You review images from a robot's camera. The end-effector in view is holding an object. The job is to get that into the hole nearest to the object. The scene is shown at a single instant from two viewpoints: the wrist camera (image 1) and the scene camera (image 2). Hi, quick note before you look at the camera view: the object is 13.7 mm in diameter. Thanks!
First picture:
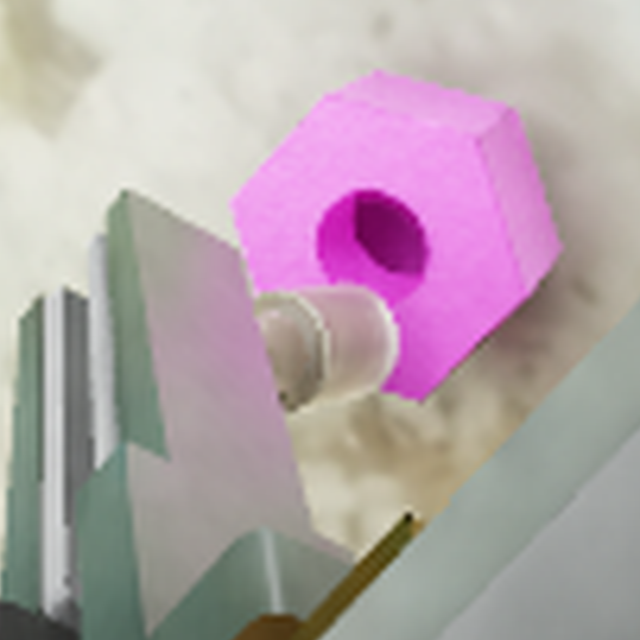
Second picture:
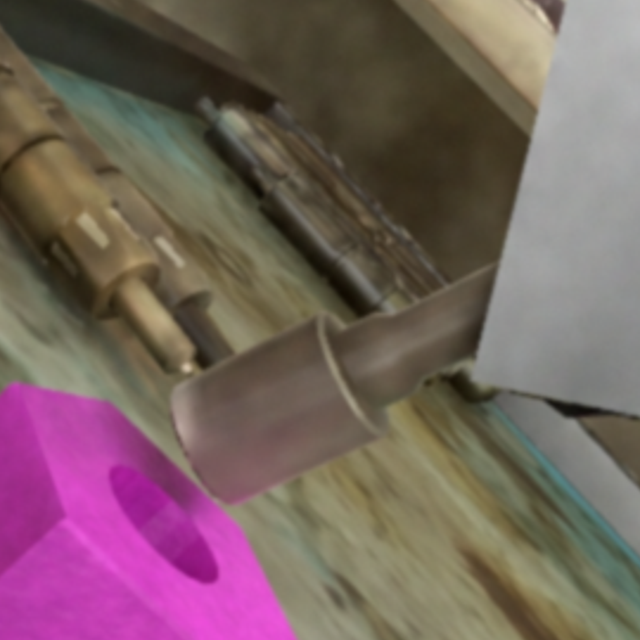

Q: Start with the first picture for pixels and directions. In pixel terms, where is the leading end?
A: [350, 339]
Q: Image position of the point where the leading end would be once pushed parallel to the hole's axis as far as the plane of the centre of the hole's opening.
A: [363, 326]
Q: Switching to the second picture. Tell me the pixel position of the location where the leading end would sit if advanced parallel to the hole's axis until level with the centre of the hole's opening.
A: [164, 481]
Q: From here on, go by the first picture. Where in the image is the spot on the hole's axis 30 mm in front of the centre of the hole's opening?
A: [291, 313]
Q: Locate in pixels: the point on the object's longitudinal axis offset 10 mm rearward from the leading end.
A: [308, 346]
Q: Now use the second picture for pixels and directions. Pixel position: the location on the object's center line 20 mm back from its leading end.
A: [382, 359]
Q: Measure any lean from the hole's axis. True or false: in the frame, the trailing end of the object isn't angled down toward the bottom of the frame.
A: False
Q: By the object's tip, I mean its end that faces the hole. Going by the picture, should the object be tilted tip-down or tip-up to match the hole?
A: tip-down
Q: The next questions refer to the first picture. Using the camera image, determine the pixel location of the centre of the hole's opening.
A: [371, 248]
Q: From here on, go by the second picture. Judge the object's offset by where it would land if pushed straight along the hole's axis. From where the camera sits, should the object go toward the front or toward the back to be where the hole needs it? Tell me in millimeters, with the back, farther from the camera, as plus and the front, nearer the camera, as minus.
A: -9.8 mm
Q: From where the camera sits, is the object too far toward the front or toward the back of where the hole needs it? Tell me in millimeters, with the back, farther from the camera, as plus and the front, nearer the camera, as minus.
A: +9.8 mm
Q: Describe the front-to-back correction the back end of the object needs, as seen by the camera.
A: Leaning away from the camera
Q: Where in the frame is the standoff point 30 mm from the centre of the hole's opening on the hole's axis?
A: [401, 313]
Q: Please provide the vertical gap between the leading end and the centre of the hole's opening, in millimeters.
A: 5.7
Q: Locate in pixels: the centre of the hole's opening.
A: [164, 523]
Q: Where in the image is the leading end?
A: [204, 445]
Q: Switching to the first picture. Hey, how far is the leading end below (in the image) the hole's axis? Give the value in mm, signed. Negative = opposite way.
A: 10.2
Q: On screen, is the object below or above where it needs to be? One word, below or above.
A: below
